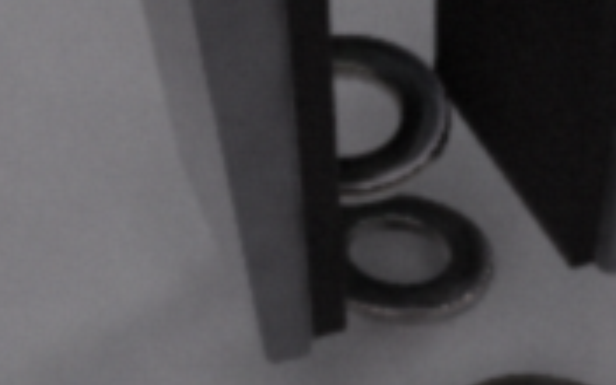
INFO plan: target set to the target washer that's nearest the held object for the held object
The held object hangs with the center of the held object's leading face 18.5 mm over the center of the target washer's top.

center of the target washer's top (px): (398,249)
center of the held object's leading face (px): (344,122)
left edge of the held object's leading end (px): (244,112)
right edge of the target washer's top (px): (496,262)
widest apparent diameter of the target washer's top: 191 px
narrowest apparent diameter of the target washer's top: 120 px
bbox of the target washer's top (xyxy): [306, 191, 495, 313]
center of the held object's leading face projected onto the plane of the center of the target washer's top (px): (327,256)

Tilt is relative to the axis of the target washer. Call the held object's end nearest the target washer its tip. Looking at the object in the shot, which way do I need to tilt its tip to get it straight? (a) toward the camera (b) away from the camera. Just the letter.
a

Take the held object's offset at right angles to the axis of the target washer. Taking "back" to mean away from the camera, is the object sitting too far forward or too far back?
too far forward

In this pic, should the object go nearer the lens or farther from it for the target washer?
Farther

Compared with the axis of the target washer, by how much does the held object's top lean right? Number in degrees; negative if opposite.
0
